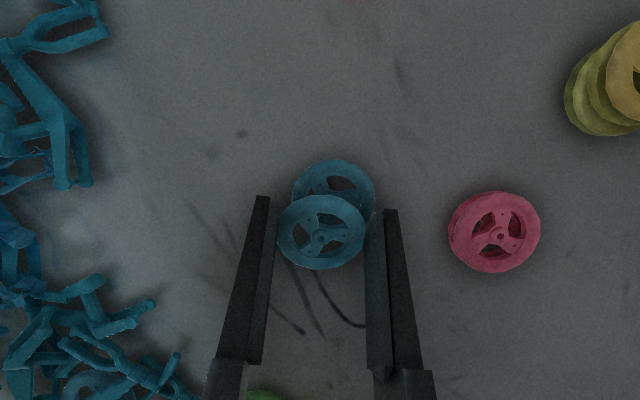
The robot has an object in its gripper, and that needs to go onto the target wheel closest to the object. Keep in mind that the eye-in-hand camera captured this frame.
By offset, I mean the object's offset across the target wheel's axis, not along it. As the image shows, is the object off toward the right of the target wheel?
No
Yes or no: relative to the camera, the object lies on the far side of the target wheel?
Yes
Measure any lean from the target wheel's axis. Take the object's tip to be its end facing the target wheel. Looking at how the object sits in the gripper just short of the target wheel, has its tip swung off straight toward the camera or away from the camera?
Its tip has swung 17° toward the camera.
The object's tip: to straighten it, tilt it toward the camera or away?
Away, by 17°.
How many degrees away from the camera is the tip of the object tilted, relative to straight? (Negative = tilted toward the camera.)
-17°
